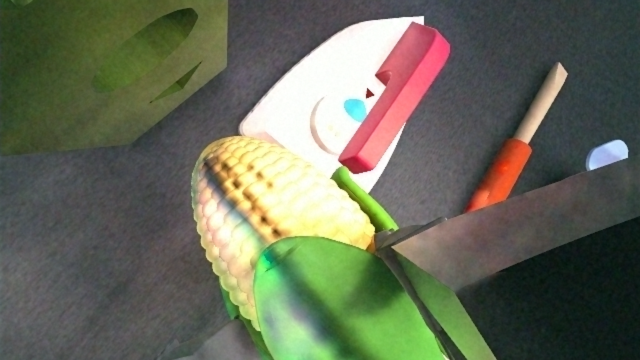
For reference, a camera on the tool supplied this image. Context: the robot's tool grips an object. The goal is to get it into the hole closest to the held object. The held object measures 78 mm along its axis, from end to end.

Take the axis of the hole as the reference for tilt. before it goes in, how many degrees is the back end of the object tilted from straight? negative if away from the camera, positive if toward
+10°
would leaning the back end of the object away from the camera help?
yes
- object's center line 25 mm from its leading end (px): [274, 223]
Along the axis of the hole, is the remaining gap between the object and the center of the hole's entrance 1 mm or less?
no
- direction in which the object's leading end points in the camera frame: [-0.62, -0.78, -0.07]
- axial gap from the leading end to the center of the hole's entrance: 25 mm
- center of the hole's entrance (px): [147, 52]
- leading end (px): [210, 145]
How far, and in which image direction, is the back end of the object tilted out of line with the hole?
3° to the left
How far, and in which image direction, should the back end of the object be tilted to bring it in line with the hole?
3° to the right
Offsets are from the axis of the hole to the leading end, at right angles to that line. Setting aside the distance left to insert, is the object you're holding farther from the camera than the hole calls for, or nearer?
Nearer
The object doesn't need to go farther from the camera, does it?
Yes, it does.
